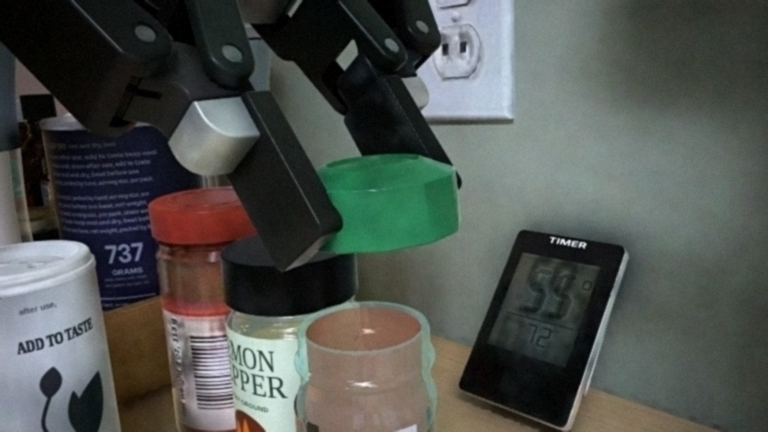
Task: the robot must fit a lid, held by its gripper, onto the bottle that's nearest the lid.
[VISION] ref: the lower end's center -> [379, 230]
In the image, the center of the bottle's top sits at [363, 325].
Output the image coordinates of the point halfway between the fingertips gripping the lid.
[381, 231]
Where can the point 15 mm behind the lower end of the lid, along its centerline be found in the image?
[373, 171]
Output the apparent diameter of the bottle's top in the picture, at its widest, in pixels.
132 px
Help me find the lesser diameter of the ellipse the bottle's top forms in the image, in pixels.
53 px
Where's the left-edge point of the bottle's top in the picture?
[296, 328]
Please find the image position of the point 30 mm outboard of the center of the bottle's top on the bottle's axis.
[358, 214]
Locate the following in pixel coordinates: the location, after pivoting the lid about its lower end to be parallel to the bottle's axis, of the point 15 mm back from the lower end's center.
[376, 171]
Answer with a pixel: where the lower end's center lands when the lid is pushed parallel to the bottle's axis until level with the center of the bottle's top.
[383, 328]
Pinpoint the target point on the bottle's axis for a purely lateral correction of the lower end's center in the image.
[358, 228]
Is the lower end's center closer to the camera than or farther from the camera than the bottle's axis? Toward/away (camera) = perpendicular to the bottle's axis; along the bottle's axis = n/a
closer
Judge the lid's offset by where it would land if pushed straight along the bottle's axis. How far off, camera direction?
3.1 mm too close to the camera.
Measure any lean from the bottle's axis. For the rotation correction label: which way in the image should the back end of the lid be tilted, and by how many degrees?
Right, 3°
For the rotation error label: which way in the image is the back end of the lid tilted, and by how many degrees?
Left, 3°
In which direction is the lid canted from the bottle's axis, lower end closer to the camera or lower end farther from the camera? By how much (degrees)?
closer, 1°
